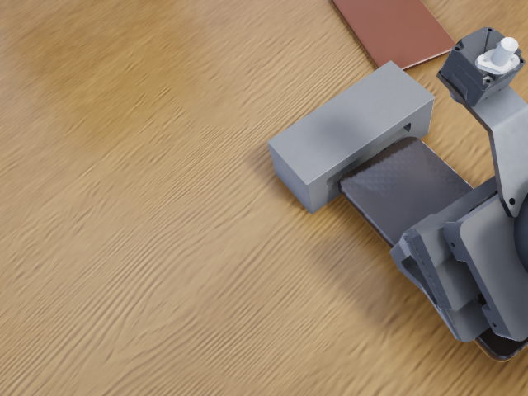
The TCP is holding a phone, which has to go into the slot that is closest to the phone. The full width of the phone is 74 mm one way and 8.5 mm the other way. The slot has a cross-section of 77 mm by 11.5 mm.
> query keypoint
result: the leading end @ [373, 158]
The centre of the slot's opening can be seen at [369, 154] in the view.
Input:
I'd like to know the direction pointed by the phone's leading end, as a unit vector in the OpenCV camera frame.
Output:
[-0.55, -0.69, 0.47]
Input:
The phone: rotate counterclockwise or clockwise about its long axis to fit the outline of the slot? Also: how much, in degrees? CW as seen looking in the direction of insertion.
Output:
6° counterclockwise
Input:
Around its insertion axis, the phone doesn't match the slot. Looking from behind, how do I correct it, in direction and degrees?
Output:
Counter-clockwise by 6°
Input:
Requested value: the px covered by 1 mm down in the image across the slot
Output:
1.4
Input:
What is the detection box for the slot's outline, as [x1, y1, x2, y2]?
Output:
[326, 121, 411, 188]
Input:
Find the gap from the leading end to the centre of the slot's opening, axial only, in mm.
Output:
1.8
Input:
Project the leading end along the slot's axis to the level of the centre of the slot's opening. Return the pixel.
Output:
[371, 156]
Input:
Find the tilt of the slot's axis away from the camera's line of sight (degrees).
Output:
65
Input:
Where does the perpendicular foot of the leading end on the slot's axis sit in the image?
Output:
[370, 156]
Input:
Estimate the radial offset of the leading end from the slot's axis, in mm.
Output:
5.2
